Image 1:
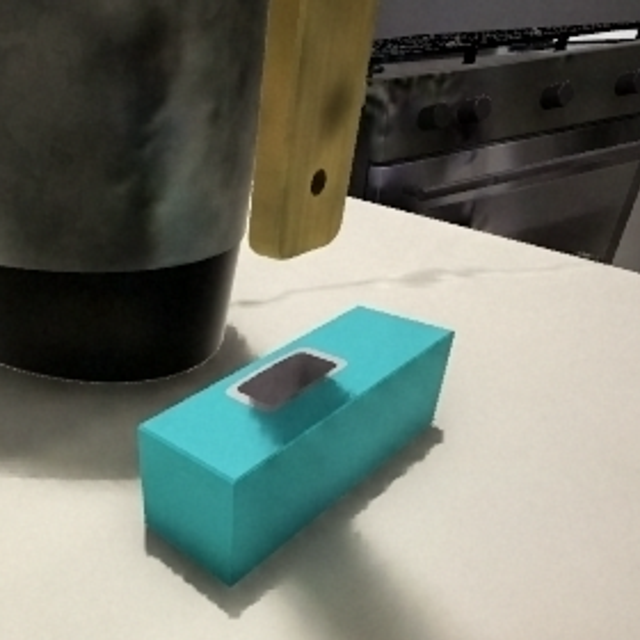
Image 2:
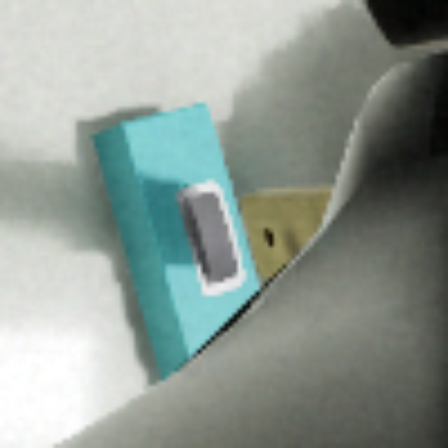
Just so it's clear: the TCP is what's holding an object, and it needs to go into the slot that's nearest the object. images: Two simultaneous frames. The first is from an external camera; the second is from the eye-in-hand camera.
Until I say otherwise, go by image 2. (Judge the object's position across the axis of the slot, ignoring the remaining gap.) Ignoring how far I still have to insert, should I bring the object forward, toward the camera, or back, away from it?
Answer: I should bring it forward.

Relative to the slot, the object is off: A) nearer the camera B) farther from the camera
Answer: B
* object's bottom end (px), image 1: (291, 251)
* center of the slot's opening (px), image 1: (286, 376)
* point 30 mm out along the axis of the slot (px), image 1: (297, 249)
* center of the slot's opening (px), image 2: (211, 237)
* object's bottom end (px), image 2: (260, 232)
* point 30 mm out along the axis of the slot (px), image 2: (256, 232)
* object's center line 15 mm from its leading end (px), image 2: (285, 233)
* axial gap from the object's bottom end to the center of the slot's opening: 29.2 mm
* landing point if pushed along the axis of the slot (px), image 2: (217, 237)
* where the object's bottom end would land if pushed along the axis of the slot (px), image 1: (282, 373)

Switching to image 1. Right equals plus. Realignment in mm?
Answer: 1.0 mm

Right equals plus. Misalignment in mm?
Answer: -1.0 mm
